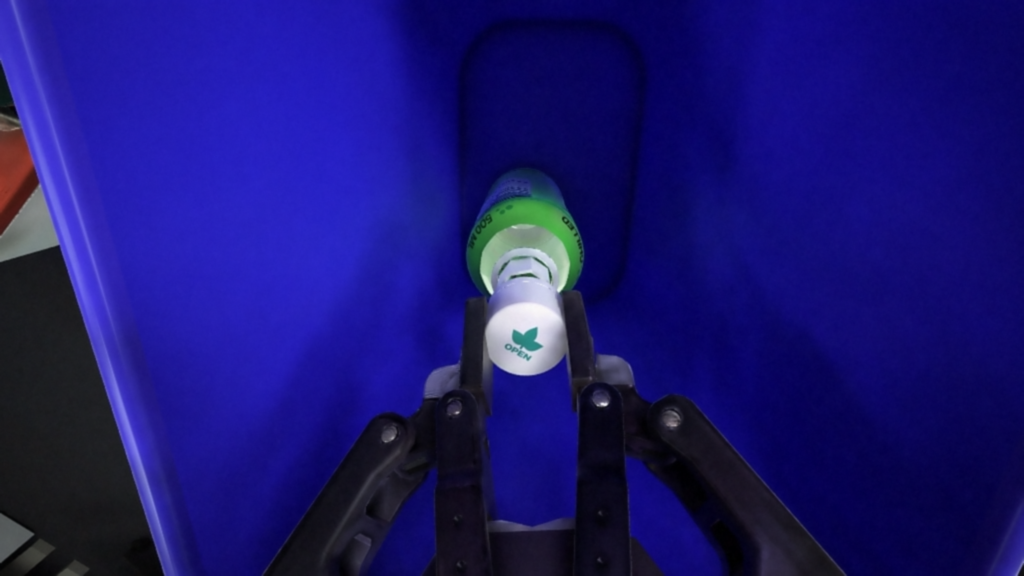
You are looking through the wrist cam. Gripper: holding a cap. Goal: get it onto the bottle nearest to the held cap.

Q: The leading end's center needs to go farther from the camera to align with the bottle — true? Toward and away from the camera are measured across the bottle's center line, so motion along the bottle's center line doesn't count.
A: Yes
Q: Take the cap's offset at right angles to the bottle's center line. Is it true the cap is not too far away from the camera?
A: Yes
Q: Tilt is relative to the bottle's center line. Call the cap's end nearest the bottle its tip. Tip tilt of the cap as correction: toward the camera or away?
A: As correction, the tip should be tilted 4° away from the camera.
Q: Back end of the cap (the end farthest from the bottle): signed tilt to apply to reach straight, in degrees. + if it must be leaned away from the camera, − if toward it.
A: -4°
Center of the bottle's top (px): (524, 295)
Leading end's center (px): (525, 311)
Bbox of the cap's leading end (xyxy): [487, 276, 564, 344]
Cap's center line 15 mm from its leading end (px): (525, 332)
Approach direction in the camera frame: [0.03, -0.37, 0.93]
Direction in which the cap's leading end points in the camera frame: [0.03, -0.43, 0.90]
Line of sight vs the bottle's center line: 23°
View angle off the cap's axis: 29°
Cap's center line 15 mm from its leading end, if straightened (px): (525, 329)
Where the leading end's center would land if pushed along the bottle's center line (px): (525, 291)
